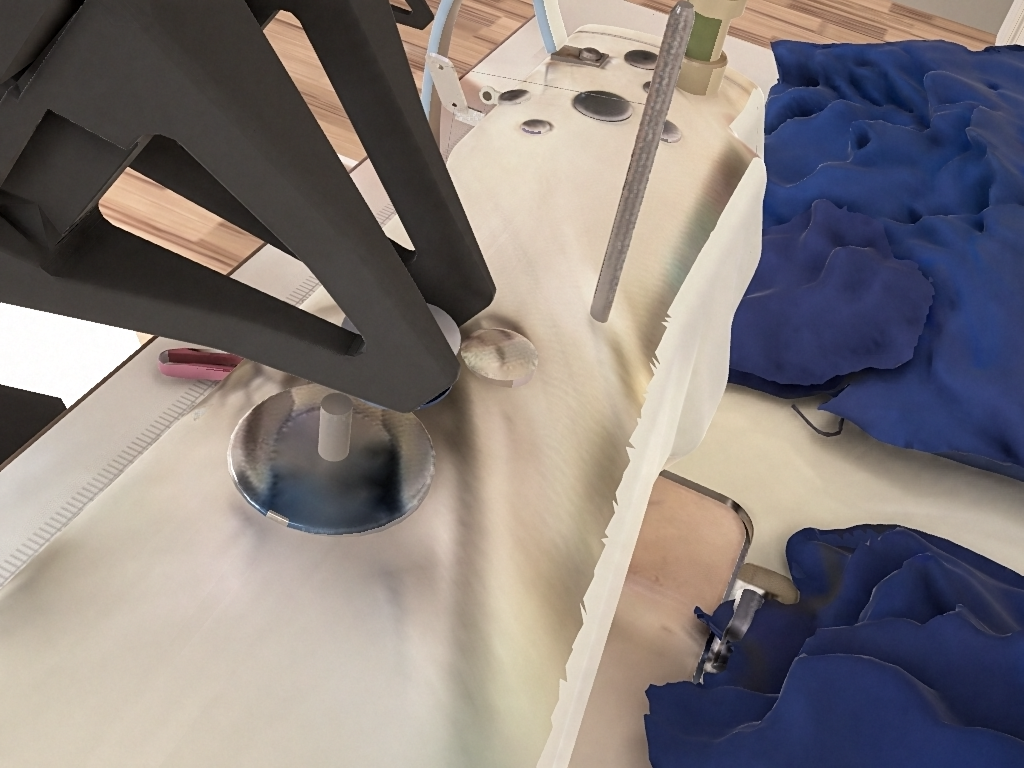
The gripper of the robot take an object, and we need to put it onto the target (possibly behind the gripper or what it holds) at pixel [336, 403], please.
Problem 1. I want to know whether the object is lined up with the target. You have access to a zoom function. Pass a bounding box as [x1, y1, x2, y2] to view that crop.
[290, 290, 490, 490]
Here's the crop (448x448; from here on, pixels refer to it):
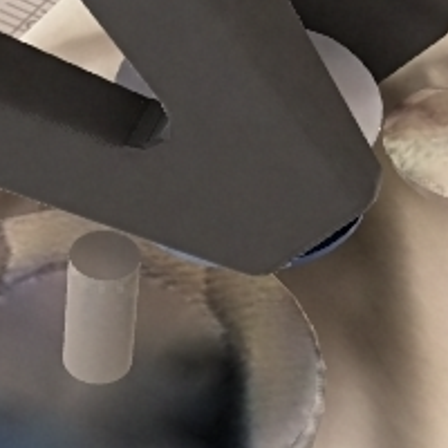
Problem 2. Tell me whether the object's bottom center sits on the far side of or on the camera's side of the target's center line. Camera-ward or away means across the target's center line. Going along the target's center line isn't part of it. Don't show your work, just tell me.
Far side
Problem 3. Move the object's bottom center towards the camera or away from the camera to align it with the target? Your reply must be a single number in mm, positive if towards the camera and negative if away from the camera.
6.7
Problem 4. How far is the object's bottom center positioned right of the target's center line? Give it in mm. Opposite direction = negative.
10.0
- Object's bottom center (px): [239, 178]
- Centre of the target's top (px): [105, 255]
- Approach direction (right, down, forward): [-0.16, 0.72, 0.67]
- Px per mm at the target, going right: 12.8
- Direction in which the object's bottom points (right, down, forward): [-0.16, 0.72, 0.67]
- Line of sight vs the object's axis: 47°
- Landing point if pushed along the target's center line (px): [236, 208]
